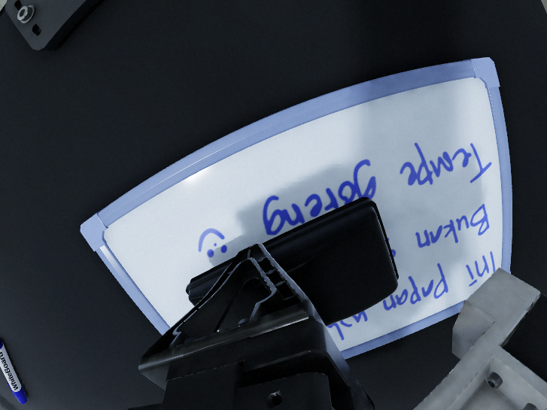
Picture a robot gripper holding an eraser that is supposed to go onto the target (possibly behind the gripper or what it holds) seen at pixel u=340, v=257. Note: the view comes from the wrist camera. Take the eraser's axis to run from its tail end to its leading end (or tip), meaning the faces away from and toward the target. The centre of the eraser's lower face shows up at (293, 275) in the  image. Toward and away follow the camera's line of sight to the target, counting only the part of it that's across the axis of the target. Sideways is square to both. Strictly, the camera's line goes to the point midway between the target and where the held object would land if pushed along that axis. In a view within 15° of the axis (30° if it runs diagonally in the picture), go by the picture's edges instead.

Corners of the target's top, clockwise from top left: (97, 230), (485, 74), (501, 284), (224, 388)

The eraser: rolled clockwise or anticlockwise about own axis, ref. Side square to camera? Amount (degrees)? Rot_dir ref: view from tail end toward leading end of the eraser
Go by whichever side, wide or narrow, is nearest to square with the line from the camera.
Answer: 19° anticlockwise
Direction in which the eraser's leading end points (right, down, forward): [-0.04, -0.62, 0.78]
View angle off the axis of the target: 32°

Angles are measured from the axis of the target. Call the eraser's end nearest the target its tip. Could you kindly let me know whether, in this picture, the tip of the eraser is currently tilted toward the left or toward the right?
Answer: The tip is tilted toward the right.

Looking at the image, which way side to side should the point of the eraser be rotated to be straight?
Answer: Left

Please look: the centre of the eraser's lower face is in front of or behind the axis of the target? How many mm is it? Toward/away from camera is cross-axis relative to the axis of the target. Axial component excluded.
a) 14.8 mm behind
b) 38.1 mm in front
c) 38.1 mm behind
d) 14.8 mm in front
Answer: d

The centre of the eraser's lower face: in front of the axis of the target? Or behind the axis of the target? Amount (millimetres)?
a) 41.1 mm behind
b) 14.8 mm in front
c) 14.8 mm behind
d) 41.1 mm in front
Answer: b
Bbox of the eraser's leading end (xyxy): [187, 194, 394, 334]
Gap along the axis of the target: 26.0 mm

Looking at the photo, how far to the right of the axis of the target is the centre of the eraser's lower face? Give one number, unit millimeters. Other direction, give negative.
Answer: -30.7

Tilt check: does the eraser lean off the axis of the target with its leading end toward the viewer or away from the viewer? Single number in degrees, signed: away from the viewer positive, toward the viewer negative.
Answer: -6

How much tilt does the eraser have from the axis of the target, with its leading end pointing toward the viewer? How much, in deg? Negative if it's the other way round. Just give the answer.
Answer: 6
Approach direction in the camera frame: [-0.04, -0.54, 0.84]

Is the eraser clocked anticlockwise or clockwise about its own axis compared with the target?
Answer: Anticlockwise

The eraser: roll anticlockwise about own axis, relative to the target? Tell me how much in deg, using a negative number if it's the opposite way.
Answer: 5
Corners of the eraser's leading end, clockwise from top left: (187, 280), (368, 194), (394, 271), (237, 334)
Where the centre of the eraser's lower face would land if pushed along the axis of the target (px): (289, 254)
